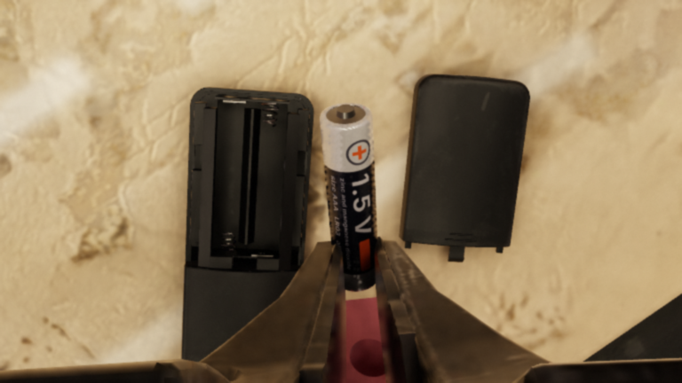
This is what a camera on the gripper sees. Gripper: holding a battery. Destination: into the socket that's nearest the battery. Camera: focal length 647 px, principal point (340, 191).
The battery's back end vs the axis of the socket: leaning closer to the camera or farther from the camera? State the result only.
Farther
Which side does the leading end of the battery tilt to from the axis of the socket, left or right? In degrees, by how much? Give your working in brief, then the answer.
Leading end at (356, 276)
30 mm back along its center line: (349, 169)
If it were straight, that would be at (379, 181)
The difference has a component of 32.9 px left
At about 4.92 px/mm, that's 32.9 / 4.92 = 6.7 mm
Its back end leans asin(6.7 / 30) = 13° that way, so its leading end points right
=> 13° right
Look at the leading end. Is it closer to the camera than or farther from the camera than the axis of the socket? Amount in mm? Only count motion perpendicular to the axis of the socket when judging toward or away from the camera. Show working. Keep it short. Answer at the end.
Leading end at (356, 276), socket at (371, 357)
Gap along the axis ≈ 24.1 mm
Pushed straight in, it lands at (342, 336)
Its miss has a component of 11.8 px farther from the camera
Scale that way ≈ 3.3 px/mm
Offset = 11.8 / 3.3 = 3.6 mm
=> 3.6 mm farther
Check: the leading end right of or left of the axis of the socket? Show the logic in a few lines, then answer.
Leading end at (356, 276), socket at (371, 357)
Gap along the axis ≈ 24.1 mm
Pushed straight in, it lands at (342, 336)
Its miss has a component of 33.3 px left
Scale that way ≈ 3.95 px/mm
Offset = 33.3 / 3.95 = 8.4 mm
=> Left
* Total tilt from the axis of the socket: 14°
